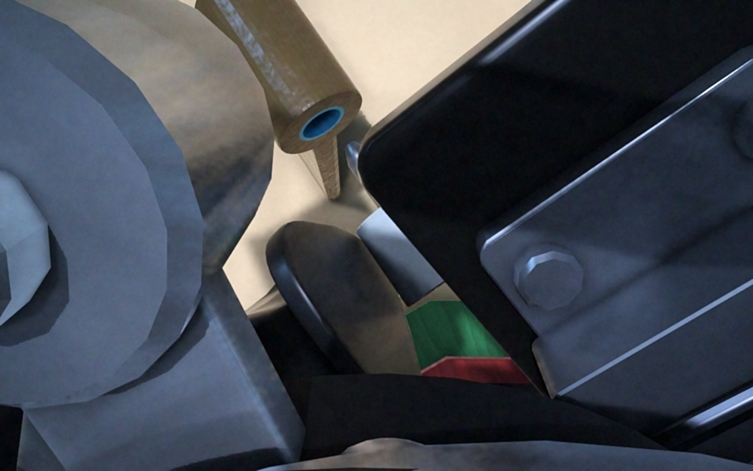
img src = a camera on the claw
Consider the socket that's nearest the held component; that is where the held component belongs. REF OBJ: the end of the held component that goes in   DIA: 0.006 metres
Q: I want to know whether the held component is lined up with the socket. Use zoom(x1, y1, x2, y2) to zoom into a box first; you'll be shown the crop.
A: zoom(300, 80, 410, 190)
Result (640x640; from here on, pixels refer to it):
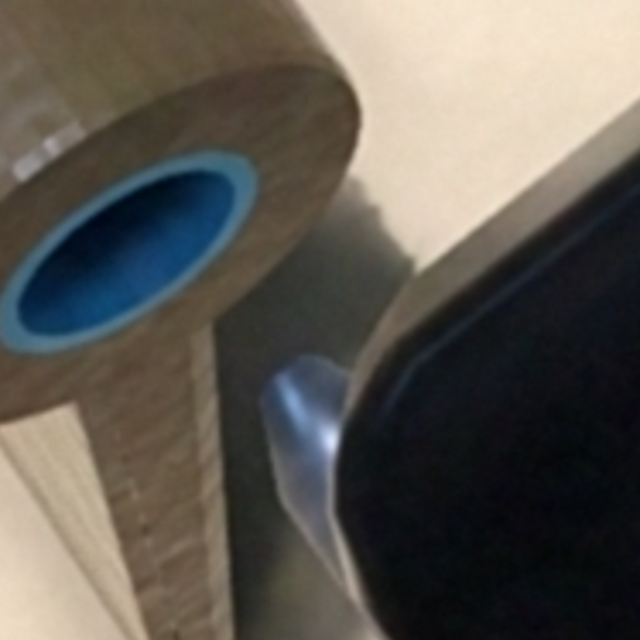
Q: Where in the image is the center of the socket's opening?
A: [127, 254]
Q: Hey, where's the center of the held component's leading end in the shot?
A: [286, 372]
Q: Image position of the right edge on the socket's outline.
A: [232, 181]
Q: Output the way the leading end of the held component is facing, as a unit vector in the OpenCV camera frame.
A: [-0.56, -0.81, 0.14]
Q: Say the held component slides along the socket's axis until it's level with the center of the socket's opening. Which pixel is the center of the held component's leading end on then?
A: [202, 248]
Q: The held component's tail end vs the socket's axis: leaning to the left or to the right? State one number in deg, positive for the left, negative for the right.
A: -1
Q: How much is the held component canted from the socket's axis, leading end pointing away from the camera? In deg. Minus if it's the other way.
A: -4
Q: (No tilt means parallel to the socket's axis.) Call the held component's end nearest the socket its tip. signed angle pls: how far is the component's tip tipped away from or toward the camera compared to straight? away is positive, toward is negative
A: -4°
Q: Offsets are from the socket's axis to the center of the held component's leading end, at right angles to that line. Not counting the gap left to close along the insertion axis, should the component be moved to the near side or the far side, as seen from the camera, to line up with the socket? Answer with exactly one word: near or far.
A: near
